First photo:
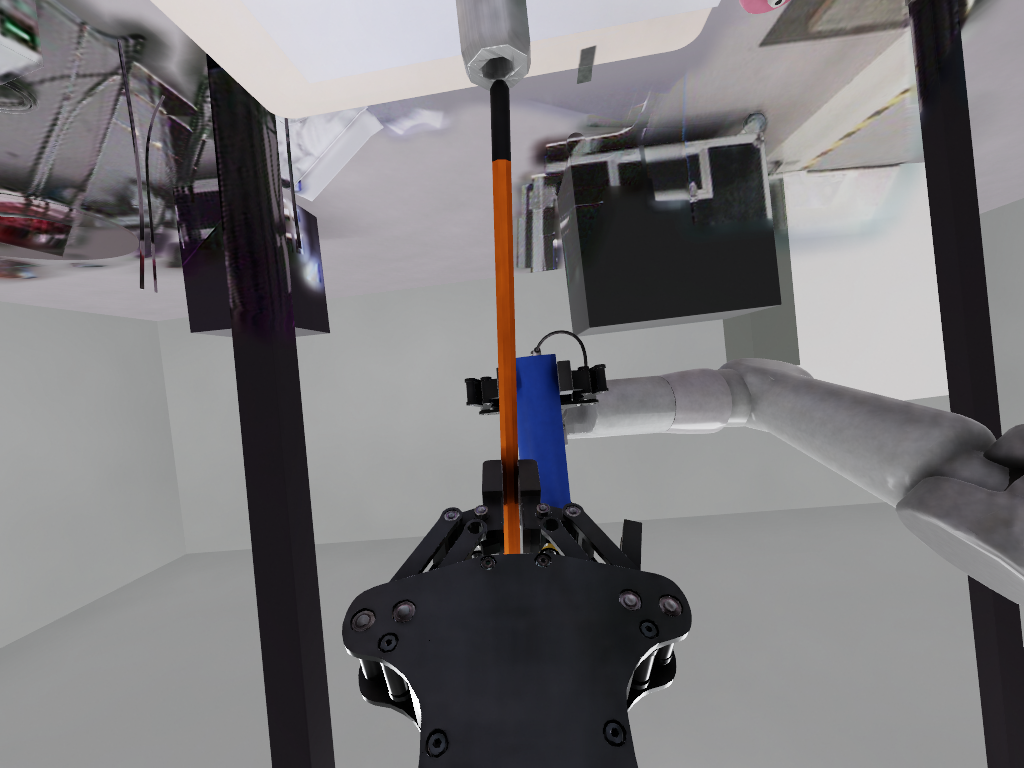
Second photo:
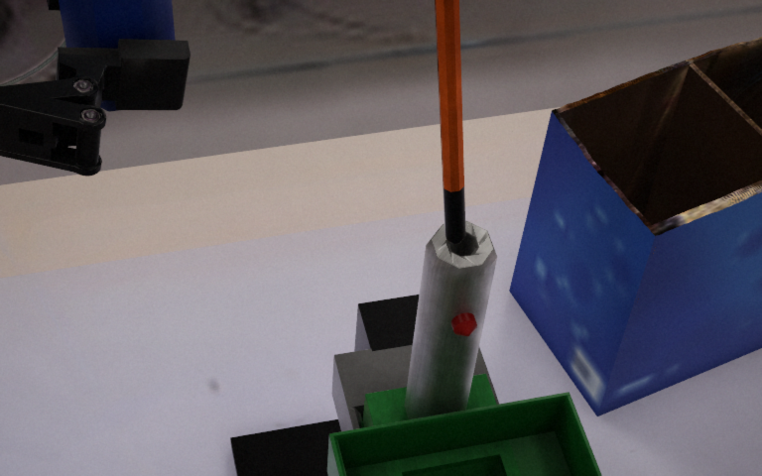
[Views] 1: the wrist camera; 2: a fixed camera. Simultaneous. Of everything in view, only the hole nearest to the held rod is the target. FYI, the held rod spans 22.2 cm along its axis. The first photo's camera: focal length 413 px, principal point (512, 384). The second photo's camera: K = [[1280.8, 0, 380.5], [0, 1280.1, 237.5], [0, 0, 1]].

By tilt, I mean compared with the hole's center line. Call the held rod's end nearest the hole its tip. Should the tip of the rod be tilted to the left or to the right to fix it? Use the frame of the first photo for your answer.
The tip should be tilted to the left.

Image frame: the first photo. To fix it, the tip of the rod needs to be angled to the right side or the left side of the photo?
It needs to be angled to the left side.

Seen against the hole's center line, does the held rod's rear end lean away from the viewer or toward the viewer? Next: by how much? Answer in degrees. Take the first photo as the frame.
6 degrees away

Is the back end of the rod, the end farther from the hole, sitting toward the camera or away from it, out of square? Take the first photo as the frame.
Away from it

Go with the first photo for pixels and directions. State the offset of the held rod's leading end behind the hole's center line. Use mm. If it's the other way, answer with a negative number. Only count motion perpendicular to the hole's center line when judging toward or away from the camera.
2.9
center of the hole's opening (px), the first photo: (498, 69)
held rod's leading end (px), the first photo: (499, 82)
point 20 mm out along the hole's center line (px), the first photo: (504, 126)
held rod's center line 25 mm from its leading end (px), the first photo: (501, 155)
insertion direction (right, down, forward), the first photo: [-0.11, -0.99, -0.02]
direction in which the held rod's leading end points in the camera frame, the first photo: [-0.02, -0.99, -0.14]
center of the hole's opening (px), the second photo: (462, 243)
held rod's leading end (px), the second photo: (455, 240)
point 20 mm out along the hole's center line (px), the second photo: (469, 206)
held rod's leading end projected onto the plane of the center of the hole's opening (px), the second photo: (454, 244)
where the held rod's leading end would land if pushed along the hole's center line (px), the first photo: (498, 75)
